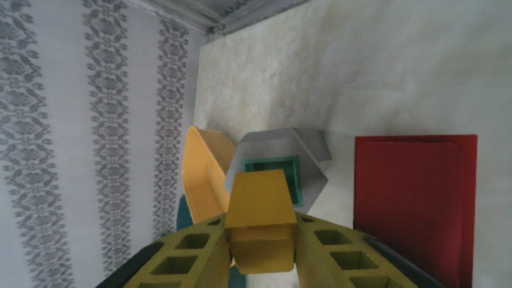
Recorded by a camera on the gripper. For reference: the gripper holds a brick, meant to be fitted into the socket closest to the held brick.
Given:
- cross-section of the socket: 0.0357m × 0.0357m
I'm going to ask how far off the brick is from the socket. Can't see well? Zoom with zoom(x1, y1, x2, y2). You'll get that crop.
zoom(190, 110, 360, 280)
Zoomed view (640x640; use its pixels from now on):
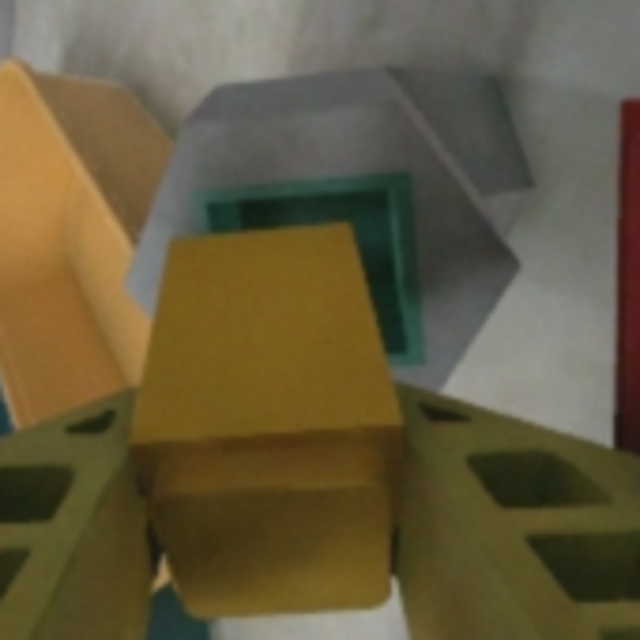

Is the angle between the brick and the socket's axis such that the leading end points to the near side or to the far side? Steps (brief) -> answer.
If it were straight, the brick would be seen about 35° from end-on
It's seen about 43° from end-on
Its back end leans 43 - 35 = 8° to the far side, so its leading end points to the near side
Answer: Near side

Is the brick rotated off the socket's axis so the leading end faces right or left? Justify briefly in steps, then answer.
Leading end at (267, 299)
30 mm back along its center line: (274, 453)
If it were straight, that would be at (241, 426)
The difference has a component of 36.0 px right
At about 7.31 px/mm, that's 36.0 / 7.31 = 4.9 mm
Its back end leans asin(4.9 / 30) = 9° that way, so its leading end points left
Answer: Left

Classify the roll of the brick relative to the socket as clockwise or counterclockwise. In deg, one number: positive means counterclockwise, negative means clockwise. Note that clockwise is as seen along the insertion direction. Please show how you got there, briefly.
Across its leading end, its midline runs from (183, 306) to (353, 291)
Matched to the socket, that would run from (184, 309) to (353, 288)
So it's rolled about 3° clockwise
Answer: -3

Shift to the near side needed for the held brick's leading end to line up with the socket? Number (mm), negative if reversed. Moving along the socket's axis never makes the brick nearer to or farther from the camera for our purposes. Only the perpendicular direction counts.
1.1

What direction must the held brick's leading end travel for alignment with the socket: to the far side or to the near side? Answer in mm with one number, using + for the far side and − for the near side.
-1.1

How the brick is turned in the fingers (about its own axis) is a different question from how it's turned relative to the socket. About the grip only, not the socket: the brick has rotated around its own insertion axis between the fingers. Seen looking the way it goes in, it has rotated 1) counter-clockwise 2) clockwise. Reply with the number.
1

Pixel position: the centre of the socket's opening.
(308, 279)

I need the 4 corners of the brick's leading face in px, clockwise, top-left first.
(168, 238), (350, 221), (356, 353), (196, 366)

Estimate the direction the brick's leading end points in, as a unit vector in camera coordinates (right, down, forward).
[0.00, -0.45, 0.89]

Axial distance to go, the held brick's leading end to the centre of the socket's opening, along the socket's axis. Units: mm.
7.3 mm

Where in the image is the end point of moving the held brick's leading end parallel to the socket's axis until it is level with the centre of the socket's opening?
(272, 277)
